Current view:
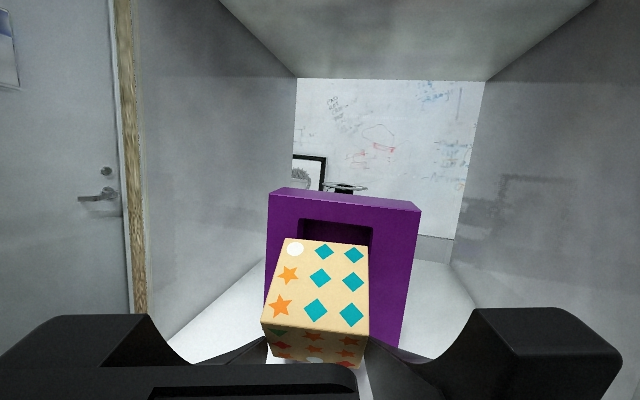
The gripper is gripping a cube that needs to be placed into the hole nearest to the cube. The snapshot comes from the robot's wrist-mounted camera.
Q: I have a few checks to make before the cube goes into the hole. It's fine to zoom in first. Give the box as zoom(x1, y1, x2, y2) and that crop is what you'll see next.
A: zoom(220, 180, 430, 390)
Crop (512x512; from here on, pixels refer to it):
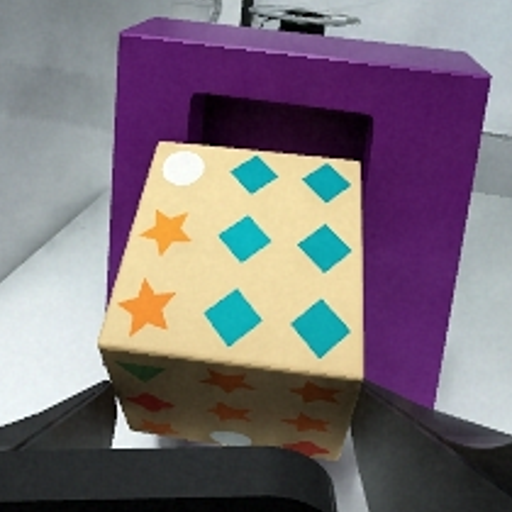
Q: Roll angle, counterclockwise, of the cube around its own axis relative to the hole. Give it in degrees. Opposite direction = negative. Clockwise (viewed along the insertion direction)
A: 0.7
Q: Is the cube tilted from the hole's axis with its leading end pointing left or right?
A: left
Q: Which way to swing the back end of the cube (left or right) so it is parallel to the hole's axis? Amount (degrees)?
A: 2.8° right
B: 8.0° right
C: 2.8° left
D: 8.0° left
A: D
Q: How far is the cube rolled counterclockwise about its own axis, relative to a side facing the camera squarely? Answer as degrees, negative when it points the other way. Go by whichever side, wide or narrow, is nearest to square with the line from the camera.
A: 3.6
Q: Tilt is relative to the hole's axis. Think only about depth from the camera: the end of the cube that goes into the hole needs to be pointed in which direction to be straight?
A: Away from the camera
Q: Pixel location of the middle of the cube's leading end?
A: (256, 206)
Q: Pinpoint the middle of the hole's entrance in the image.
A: (272, 190)
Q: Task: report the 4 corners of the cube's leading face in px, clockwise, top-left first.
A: (158, 137), (360, 157), (339, 264), (174, 244)
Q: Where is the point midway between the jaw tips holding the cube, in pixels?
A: (227, 394)
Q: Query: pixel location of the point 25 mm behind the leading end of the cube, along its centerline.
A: (247, 281)
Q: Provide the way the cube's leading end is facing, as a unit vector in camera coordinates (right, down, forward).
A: [0.13, -0.65, 0.75]
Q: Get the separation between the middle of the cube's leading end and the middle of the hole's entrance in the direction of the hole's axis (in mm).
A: 15 mm
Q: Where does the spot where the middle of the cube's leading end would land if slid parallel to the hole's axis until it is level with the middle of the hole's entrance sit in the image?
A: (263, 186)
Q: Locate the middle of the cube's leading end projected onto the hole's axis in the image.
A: (266, 210)
